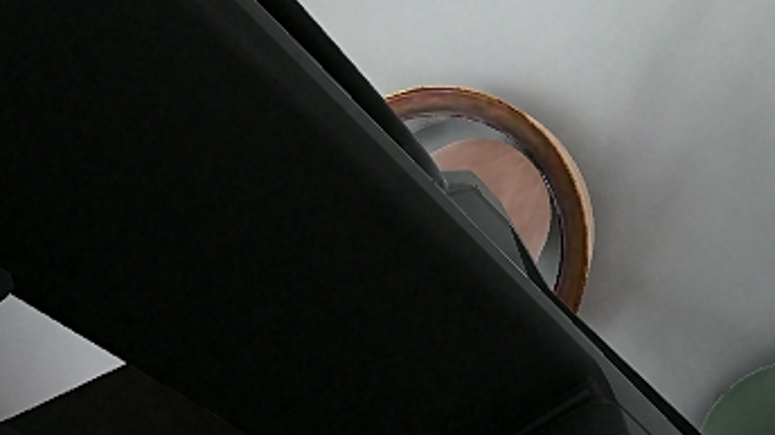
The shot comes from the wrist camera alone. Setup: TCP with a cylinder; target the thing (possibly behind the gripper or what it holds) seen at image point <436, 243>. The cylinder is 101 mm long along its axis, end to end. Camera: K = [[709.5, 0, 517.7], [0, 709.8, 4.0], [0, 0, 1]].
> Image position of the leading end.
(479,210)
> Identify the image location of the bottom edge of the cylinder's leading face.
(480,284)
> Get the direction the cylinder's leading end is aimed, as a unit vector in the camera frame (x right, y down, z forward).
[0.16, 0.08, 0.98]
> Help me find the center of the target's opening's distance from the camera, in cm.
23.0 cm
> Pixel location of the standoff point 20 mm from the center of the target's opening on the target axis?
(420,252)
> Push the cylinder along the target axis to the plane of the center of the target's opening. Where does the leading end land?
(482,209)
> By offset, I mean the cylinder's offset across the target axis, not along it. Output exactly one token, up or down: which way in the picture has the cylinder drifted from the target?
up
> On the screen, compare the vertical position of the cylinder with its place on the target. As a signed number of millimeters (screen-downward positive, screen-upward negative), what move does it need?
+10.2 mm
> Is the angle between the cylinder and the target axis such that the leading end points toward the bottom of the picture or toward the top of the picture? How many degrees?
up, 7°
